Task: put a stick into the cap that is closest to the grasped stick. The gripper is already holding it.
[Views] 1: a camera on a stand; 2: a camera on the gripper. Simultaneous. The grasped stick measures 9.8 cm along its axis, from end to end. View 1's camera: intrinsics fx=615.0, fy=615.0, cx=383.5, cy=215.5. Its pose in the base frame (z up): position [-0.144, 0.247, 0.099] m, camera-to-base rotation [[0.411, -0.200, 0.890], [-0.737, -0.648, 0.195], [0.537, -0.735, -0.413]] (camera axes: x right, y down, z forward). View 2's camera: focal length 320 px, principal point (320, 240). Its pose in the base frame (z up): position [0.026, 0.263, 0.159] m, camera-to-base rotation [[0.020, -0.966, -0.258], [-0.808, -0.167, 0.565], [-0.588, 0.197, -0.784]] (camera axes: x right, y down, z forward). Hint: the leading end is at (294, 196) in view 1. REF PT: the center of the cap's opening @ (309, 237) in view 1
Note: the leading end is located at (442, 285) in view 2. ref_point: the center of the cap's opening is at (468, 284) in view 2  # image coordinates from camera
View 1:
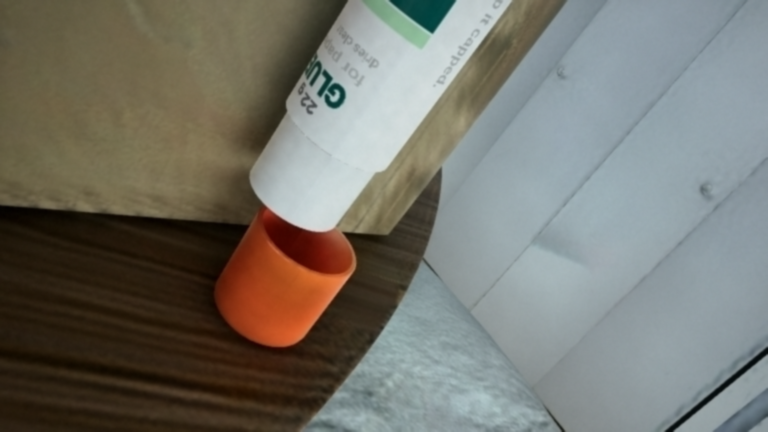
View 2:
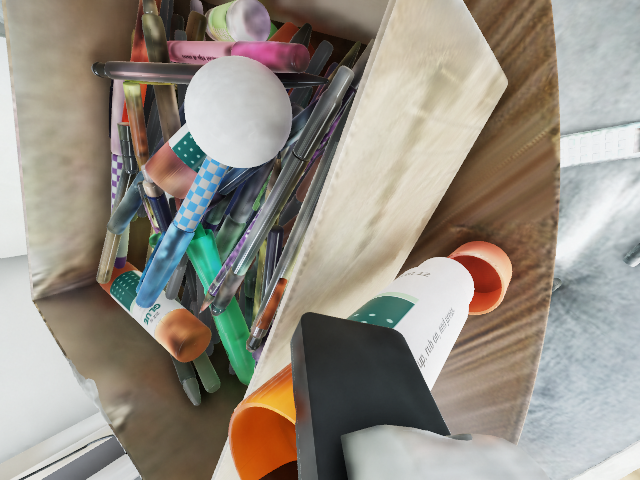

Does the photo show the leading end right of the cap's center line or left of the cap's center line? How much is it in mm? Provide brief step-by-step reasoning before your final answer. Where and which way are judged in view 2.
Leading end at (442, 285), cap at (468, 284)
Gap along the axis ≈ 6.1 mm
Pushed straight in, it lands at (446, 280)
Its miss has a component of 21.7 px left
Scale that way ≈ 2.61 px/mm
Offset = 21.7 / 2.61 = 8.3 mm
So: 8.3 mm left

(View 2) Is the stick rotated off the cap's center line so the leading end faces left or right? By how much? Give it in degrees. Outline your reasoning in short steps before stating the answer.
Leading end at (442, 285)
50 mm back along its center line: (396, 340)
If it were straight, that would be at (391, 339)
The difference has a component of 5.0 px right
At about 3.54 px/mm, that's 5.0 / 3.54 = 1.4 mm
Its back end leans asin(1.4 / 50) = 2° that way, so its leading end points left
So: 2° left
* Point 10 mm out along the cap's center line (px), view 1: (330, 206)
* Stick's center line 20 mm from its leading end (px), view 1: (340, 130)
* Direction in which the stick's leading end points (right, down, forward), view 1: [-0.56, 0.72, 0.42]
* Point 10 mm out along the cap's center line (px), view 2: (462, 292)
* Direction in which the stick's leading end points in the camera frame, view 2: [0.57, -0.20, 0.80]
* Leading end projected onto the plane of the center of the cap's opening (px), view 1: (282, 215)

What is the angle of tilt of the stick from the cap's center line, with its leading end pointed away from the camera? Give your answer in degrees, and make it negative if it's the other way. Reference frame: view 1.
0
